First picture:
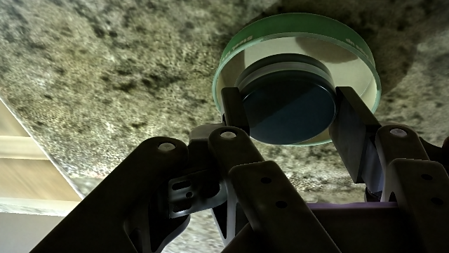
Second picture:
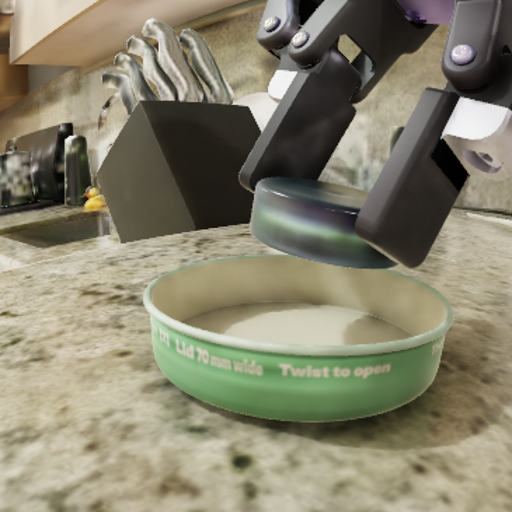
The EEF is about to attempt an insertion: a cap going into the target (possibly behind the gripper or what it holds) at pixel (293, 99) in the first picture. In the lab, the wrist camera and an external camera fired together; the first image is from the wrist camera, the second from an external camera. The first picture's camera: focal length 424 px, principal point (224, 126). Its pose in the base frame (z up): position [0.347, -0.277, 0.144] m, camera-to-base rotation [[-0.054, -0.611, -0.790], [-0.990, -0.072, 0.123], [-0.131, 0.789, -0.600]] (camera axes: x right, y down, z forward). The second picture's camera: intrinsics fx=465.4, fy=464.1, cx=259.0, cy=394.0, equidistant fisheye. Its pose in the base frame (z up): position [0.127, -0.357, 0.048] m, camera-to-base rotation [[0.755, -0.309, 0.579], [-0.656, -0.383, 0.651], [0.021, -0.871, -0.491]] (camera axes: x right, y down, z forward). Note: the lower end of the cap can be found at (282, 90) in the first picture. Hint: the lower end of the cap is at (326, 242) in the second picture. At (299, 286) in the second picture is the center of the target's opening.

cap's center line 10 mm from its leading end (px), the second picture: (333, 205)
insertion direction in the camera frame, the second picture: [-0.02, 0.87, 0.49]
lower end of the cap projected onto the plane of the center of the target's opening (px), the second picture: (324, 273)
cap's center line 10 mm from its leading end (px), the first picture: (285, 108)
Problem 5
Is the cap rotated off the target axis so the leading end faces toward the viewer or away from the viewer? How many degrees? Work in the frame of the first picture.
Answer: away, 1 degree
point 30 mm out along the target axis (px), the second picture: (305, 159)
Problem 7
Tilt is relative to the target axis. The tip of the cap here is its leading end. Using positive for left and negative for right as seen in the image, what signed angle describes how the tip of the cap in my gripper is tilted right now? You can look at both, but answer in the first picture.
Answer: 8°
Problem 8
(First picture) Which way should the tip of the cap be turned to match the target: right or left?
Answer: Right
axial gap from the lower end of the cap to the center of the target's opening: 8.6 mm
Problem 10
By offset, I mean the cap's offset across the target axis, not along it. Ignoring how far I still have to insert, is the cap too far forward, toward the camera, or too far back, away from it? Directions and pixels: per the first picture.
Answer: It's too far forward.
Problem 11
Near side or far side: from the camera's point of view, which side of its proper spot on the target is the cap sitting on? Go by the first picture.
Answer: Near side
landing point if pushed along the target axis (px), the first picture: (283, 75)
